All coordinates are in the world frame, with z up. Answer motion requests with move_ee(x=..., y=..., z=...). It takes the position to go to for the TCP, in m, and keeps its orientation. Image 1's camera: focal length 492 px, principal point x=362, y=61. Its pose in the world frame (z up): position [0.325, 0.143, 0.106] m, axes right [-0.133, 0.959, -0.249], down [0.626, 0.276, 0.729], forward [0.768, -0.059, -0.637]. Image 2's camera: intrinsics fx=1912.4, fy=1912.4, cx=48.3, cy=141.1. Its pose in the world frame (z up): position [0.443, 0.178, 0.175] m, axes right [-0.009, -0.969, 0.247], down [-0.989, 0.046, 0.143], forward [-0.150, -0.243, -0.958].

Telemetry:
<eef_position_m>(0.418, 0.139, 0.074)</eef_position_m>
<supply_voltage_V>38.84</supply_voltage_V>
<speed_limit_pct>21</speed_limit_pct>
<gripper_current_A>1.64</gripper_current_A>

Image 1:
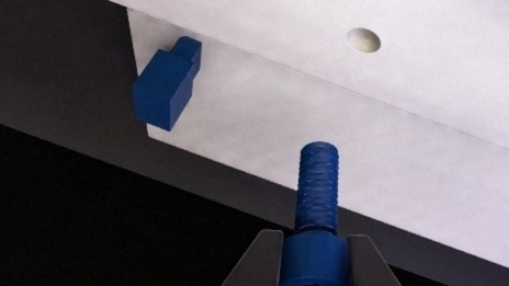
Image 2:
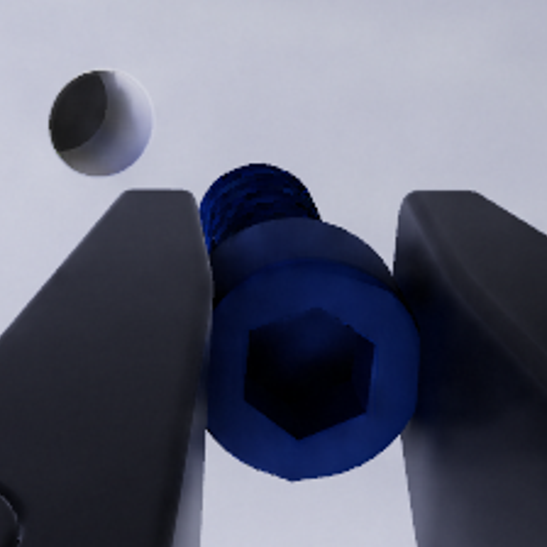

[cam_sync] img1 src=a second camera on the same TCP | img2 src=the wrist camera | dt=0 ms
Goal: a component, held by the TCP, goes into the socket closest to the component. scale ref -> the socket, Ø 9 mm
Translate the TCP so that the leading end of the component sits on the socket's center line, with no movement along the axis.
move_ee(x=0.420, y=0.140, z=0.074)
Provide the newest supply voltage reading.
38.84 V
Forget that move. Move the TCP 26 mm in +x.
move_ee(x=0.444, y=0.139, z=0.074)
